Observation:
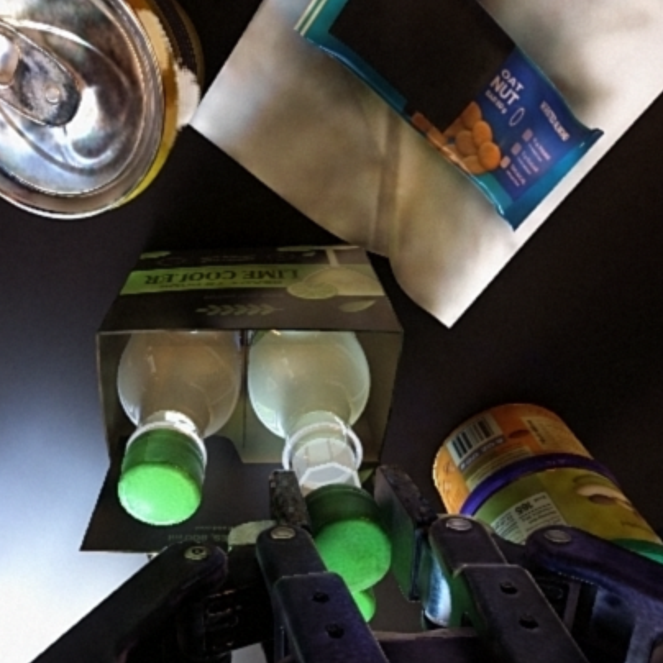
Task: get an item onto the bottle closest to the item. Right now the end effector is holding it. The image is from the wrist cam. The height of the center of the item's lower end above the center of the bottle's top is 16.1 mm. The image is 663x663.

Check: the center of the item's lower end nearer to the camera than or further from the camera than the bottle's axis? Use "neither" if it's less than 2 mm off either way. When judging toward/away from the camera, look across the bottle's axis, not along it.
neither
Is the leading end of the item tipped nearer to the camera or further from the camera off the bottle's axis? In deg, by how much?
11.7° further
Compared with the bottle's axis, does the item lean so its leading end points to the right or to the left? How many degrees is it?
4.7° left
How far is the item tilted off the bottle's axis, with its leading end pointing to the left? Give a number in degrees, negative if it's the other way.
+4.7
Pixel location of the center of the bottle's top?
(328, 489)
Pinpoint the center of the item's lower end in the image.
(336, 523)
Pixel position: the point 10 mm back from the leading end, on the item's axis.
(342, 541)
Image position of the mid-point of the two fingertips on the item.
(335, 498)
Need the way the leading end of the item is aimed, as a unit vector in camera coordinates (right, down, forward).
[-0.06, -0.39, 0.92]
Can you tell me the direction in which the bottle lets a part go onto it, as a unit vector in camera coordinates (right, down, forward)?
[-0.02, -0.58, 0.81]
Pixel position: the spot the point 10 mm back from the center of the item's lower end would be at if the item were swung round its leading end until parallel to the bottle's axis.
(340, 547)
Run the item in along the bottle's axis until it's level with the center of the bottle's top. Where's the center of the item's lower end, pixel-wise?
(329, 489)
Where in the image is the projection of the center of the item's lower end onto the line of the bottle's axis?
(334, 523)
